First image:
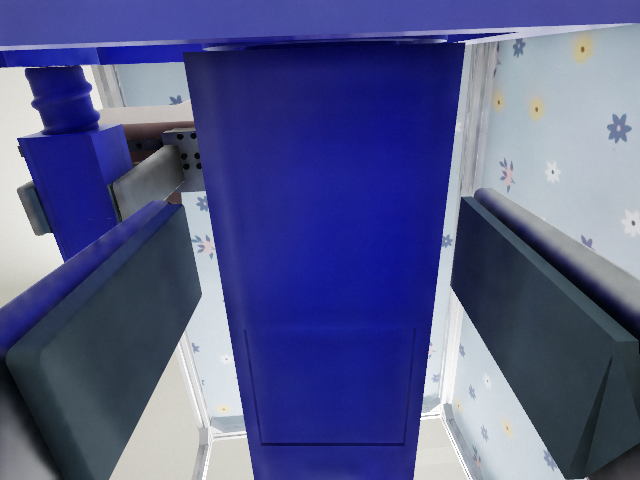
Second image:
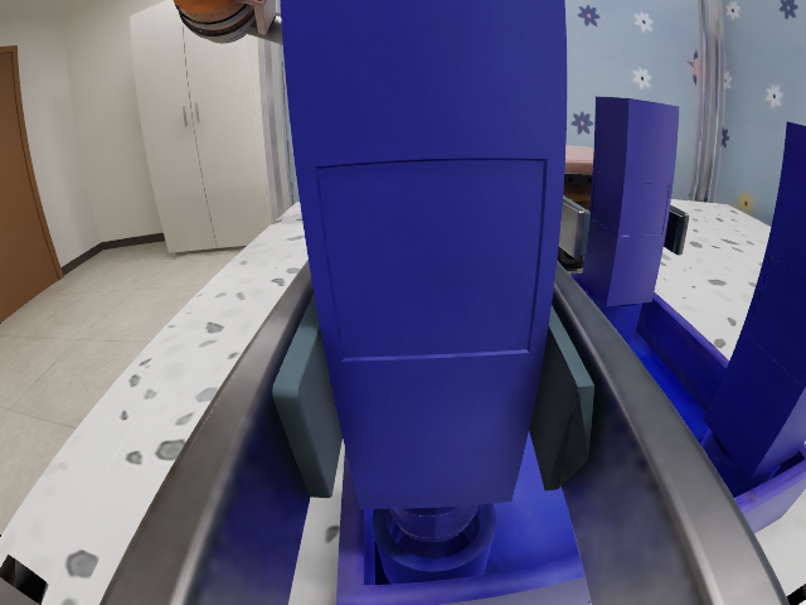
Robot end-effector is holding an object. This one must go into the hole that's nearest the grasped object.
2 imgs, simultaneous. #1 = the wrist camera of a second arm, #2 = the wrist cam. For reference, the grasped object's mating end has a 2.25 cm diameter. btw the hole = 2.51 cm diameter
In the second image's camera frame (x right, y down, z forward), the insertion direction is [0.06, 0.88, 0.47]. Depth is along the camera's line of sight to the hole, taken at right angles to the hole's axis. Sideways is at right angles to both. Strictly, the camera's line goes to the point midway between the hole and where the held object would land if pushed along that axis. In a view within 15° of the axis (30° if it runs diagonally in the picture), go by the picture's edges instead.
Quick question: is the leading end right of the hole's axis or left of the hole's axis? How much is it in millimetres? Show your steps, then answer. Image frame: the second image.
Leading end at (432, 510), hole at (434, 516)
Gap along the axis ≈ 0.5 mm
Pushed straight in, it lands at (432, 511)
Its miss has a component of 1.3 px left
Scale that way ≈ 3.79 px/mm
Offset = 1.3 / 3.79 = 0.3 mm
Answer: 0.3 mm left

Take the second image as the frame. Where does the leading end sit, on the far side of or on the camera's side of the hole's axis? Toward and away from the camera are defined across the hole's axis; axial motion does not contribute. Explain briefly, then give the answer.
The second image: leading end at (432, 510), hole at (434, 516)
The first image: leading end at (53, 67), hole at (56, 65)
Let g be the gap along the axis, d the offset away from the second image's camera, and s the offset to the right in the second image
s ≈ -0.3 mm
In the second image it looks 1.7 mm out along the axis: 0.51 g + 0.86 d = 1.7
In the first image it looks 0.4 mm out along the axis: 1.0 g - 0.01 d = 0.4
Solving: g = 0.4 mm, d = 1.7 mm
Answer: Far side
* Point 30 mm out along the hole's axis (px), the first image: (78, 138)
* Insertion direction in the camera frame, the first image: [-0.03, -0.90, -0.43]
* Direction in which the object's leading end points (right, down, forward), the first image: [-0.04, -0.90, -0.43]
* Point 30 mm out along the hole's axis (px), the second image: (433, 444)
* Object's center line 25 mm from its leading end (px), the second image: (432, 452)
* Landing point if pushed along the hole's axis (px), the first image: (53, 65)

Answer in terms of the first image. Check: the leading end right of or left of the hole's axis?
Left

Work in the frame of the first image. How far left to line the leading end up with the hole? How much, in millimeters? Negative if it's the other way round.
-1.1
